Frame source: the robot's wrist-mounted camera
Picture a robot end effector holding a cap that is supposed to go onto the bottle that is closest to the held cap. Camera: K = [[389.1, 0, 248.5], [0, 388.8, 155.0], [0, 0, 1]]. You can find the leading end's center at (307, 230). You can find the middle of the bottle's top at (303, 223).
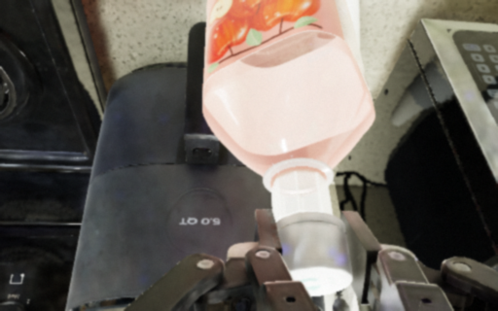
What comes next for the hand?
Tilt the cap's rear end 4 deg further from the camera, pivoting on its leading end. Move the cap 2 mm to the left and 2 mm further from the camera. Then slide it straight on.
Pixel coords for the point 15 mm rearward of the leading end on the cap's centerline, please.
(311, 263)
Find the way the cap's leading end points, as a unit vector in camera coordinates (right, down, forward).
[-0.01, -0.77, 0.64]
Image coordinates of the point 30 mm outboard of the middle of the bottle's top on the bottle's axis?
(311, 293)
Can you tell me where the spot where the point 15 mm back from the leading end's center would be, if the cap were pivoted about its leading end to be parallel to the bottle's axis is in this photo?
(312, 264)
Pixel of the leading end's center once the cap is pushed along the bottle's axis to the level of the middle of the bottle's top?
(306, 220)
